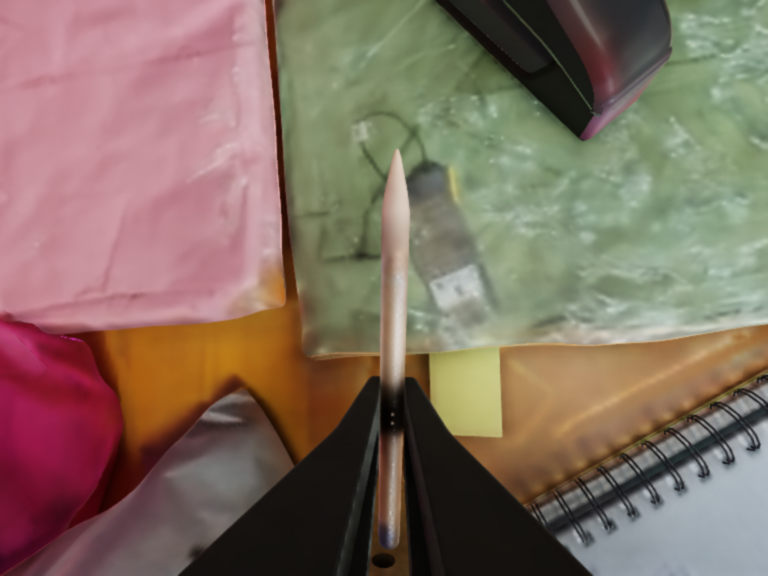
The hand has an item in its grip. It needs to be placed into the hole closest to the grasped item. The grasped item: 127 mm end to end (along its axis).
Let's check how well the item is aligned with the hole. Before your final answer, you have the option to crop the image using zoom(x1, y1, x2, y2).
zoom(310, 436, 450, 576)
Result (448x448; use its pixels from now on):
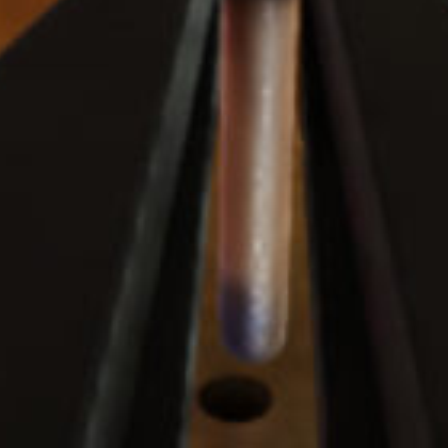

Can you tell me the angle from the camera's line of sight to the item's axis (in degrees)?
39°

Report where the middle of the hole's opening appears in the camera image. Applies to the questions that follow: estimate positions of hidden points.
[235, 398]

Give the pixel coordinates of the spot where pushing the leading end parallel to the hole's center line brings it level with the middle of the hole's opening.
[251, 377]

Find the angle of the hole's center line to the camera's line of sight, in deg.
60°

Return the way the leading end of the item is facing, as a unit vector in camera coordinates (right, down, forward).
[-0.01, 0.96, 0.29]

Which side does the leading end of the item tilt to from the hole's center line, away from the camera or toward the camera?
Away

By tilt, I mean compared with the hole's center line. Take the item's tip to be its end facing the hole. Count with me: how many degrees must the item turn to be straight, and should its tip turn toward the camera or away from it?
23 degrees, toward the camera.

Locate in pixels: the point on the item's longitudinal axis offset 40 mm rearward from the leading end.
[258, 31]

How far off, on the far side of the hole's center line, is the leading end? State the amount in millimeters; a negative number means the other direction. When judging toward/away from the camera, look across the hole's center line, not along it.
3.5

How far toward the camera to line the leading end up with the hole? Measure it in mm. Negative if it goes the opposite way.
3.5

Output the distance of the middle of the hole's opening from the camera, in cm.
15.3 cm

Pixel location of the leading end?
[252, 341]
